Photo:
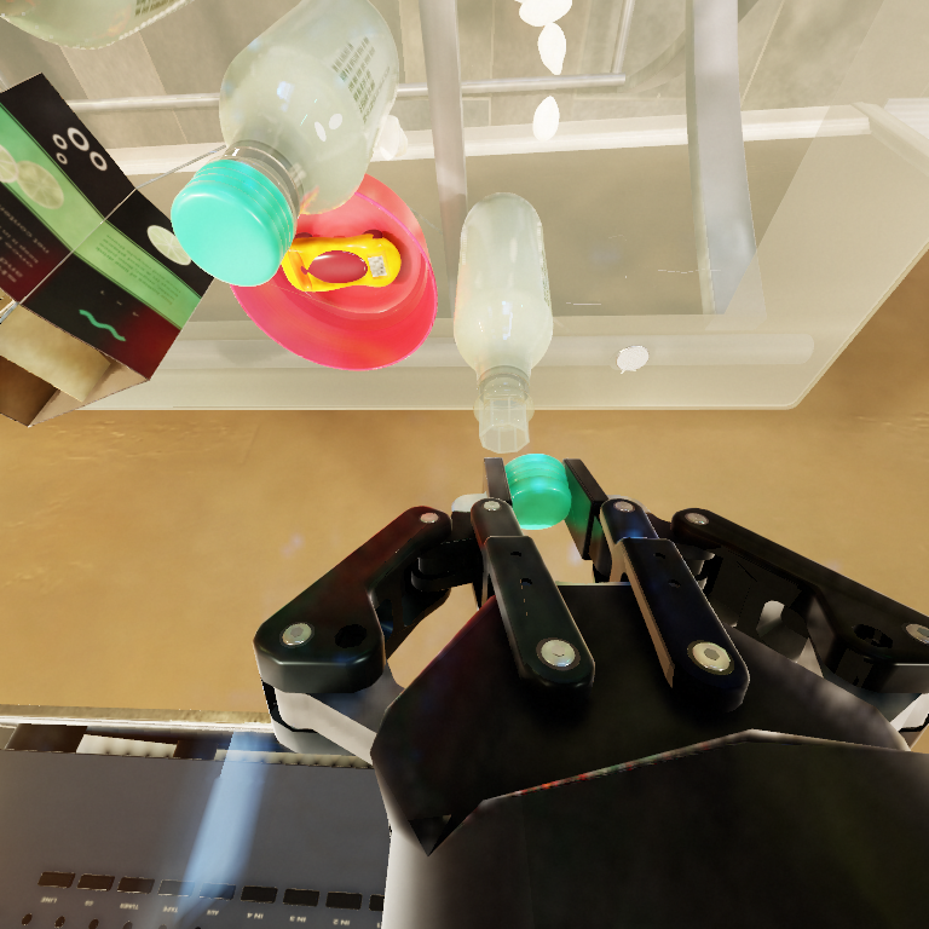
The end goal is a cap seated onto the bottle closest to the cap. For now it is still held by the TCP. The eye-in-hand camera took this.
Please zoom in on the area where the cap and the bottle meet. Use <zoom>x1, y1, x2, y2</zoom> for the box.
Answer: <zoom>410, 350, 610, 550</zoom>
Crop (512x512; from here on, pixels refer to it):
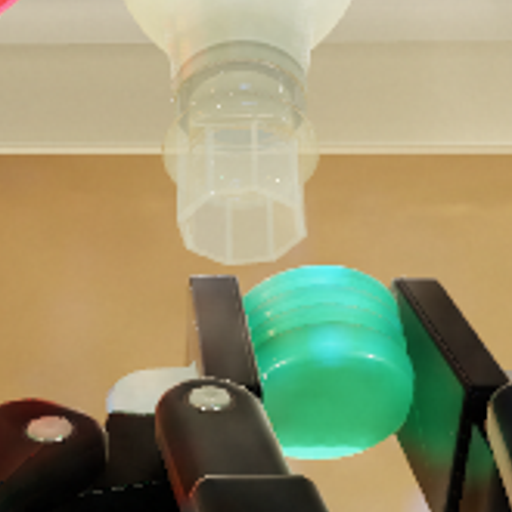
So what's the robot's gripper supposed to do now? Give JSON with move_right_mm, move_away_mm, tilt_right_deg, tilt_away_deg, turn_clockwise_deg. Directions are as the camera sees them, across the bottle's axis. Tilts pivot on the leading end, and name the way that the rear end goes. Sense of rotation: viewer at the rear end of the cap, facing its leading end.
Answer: {"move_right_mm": -10.2, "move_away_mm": -4.8, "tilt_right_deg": -5, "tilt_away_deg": 9, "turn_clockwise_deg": 0}
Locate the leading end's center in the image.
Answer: [311, 323]
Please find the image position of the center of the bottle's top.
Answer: [241, 227]
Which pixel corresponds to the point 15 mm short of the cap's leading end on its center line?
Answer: [325, 400]
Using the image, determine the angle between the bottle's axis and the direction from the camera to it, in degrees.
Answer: 52 degrees
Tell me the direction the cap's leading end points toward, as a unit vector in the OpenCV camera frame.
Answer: [-0.02, -0.71, 0.70]
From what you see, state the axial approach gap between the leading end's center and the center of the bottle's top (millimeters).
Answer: 15.3 mm
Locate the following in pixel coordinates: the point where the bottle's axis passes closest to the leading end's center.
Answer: [242, 307]
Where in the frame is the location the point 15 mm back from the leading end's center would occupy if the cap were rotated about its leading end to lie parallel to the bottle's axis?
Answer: [316, 410]
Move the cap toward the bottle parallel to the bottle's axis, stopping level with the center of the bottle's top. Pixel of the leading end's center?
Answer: [307, 243]
